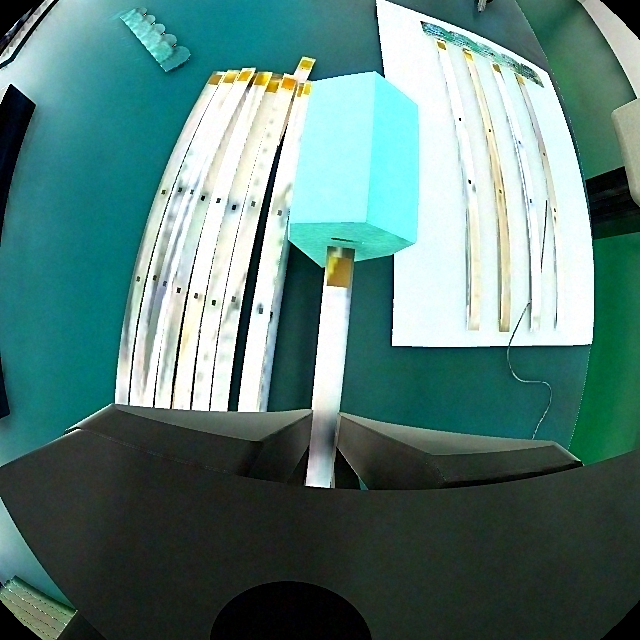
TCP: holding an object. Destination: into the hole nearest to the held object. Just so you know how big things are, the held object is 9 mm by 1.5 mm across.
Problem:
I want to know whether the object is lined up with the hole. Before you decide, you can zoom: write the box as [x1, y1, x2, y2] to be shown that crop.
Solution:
[300, 230, 410, 340]
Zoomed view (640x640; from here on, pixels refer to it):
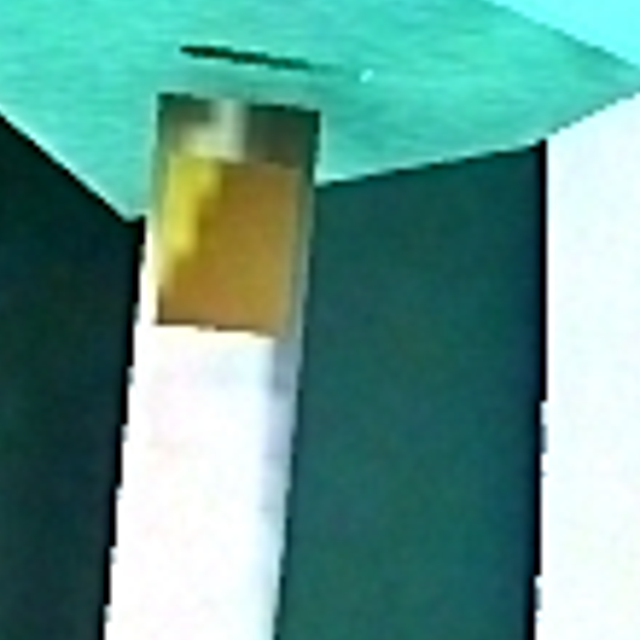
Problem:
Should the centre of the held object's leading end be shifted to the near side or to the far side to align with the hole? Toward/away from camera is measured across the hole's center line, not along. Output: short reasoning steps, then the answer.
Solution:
Leading end at (239, 103), hole at (276, 62)
Gap along the axis ≈ 1.1 mm
Pushed straight in, it lands at (241, 83)
Its miss has a component of 25.3 px to the far side
Scale that way ≈ 4.32 px/mm
Offset = 25.3 / 4.32 = 5.9 mm
Answer: Near side
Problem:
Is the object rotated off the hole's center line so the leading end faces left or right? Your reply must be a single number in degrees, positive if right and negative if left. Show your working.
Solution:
Leading end at (239, 103)
20 mm back along its center line: (207, 460)
If it were straight, that would be at (200, 459)
The difference has a component of 6.6 px right
At about 18.3 px/mm, that's 6.6 / 18.3 = 0.4 mm
Its rear end leans asin(0.4 / 20) = 1° that way, so its leading end points left
Answer: -1
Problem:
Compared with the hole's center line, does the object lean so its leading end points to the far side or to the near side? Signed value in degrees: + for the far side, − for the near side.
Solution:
+2
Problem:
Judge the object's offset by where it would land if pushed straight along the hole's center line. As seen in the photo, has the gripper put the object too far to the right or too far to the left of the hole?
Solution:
It has put it too far to the left.
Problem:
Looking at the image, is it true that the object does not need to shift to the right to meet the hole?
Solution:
No
